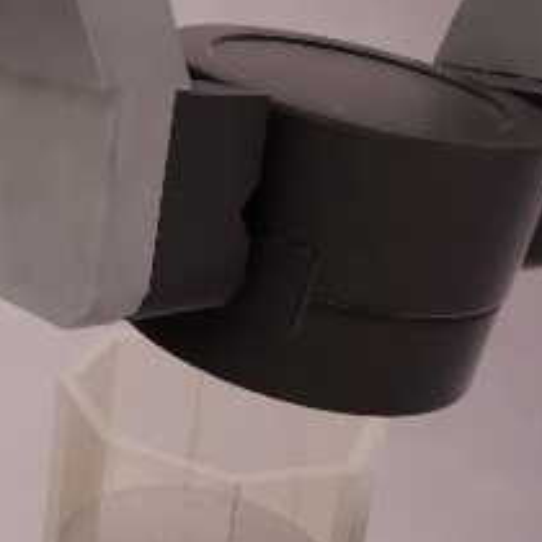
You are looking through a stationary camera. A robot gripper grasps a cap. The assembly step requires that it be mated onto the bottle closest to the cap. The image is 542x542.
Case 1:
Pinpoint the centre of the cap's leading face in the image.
(282, 319)

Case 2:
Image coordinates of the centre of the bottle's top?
(221, 394)

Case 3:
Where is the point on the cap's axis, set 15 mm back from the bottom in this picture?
(329, 166)

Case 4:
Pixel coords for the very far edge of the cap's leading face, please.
(288, 257)

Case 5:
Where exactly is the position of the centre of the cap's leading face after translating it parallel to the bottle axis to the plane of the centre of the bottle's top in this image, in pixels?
(272, 380)

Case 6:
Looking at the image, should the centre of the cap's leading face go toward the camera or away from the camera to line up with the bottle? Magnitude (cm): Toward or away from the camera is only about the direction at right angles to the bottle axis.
0.46 cm toward

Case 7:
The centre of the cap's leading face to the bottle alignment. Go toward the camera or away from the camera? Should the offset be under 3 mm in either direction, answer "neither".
Toward

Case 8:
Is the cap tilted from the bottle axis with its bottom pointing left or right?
Left
